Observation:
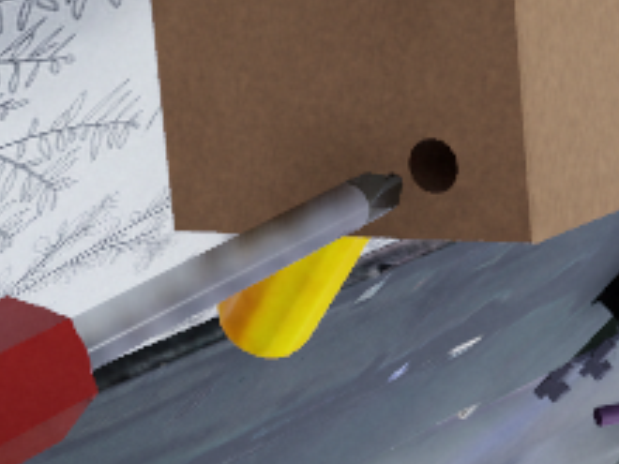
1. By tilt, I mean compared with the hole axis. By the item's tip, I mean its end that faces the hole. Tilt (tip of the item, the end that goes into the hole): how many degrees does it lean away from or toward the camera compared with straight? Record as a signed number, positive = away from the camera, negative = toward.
2°
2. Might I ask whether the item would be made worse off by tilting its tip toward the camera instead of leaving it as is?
No
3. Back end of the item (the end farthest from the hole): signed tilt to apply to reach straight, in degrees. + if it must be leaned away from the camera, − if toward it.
2°
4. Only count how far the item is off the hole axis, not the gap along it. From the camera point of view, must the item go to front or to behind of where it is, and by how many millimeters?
To behind, 1.9 mm
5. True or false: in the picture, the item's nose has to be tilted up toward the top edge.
False
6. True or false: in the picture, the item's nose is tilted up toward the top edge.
True
